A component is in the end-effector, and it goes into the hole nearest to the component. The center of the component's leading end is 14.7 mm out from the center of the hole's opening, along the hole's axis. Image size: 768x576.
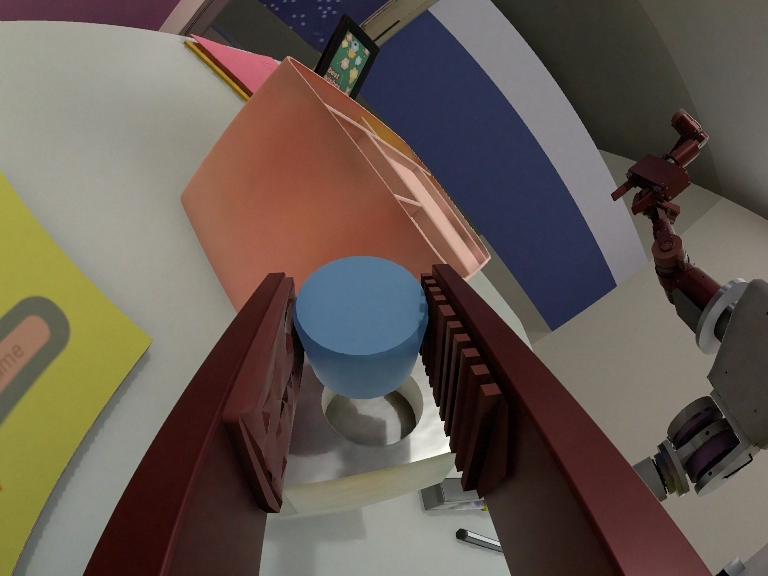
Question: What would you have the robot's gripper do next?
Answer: Tilt the component's rear end 3° right and 7° away from the camera, pivoting on its leading end. Shift the component 3.5 mm right and 4.0 mm towards the camera. Then slide it straight in.
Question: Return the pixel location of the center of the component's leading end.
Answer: (363, 355)
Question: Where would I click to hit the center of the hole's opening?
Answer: (372, 399)
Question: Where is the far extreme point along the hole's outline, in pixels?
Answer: (375, 359)
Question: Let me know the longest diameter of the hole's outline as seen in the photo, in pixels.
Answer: 102 px
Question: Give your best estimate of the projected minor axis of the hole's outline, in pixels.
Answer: 86 px
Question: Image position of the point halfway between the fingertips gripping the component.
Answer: (360, 315)
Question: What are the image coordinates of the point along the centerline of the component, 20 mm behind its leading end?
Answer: (360, 302)
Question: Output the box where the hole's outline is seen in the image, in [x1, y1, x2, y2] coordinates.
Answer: [321, 359, 423, 446]
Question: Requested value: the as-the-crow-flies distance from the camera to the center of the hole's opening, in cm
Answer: 9.5 cm
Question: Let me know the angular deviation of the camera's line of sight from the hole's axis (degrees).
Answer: 31°
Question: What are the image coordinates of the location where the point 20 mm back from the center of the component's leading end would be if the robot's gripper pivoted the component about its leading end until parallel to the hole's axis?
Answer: (367, 295)
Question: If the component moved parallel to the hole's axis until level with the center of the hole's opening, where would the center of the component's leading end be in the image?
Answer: (361, 386)
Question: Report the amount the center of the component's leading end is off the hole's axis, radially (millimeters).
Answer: 5.3 mm
